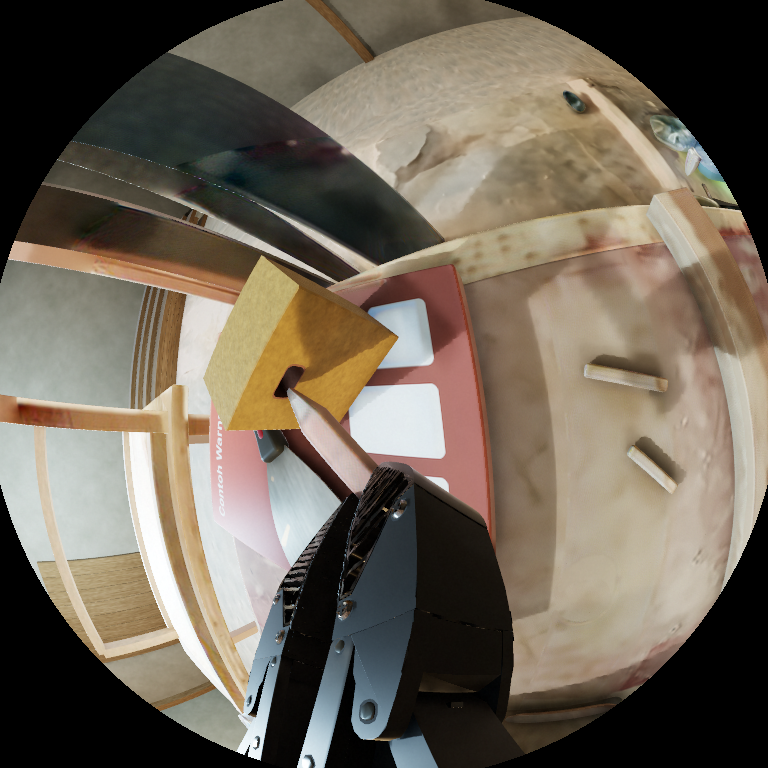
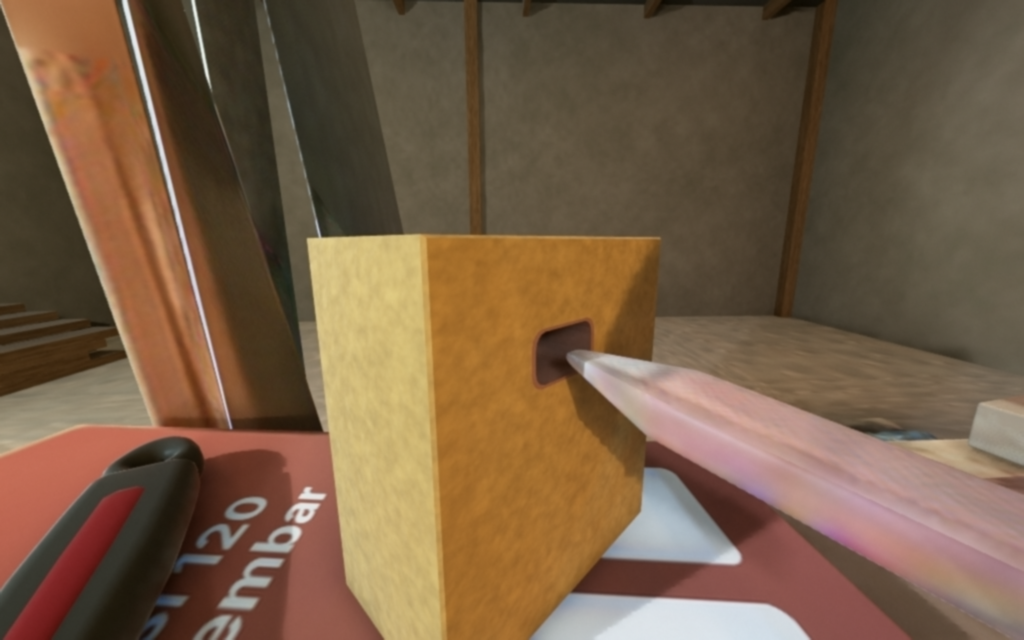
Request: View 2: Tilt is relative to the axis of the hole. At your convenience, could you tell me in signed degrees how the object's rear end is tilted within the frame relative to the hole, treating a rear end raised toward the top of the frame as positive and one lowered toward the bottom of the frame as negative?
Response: -9.5°
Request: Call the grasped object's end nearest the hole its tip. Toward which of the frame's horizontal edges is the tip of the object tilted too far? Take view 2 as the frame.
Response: Toward the top edge
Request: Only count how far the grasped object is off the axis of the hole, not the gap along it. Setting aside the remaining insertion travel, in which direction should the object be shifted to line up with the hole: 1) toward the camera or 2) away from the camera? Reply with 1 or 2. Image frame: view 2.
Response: 2
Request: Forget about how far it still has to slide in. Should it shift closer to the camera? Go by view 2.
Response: No
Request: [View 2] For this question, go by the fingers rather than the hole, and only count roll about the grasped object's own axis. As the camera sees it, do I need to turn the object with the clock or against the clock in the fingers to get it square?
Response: with
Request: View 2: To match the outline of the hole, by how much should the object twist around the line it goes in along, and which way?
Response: Clockwise, 2.0°.
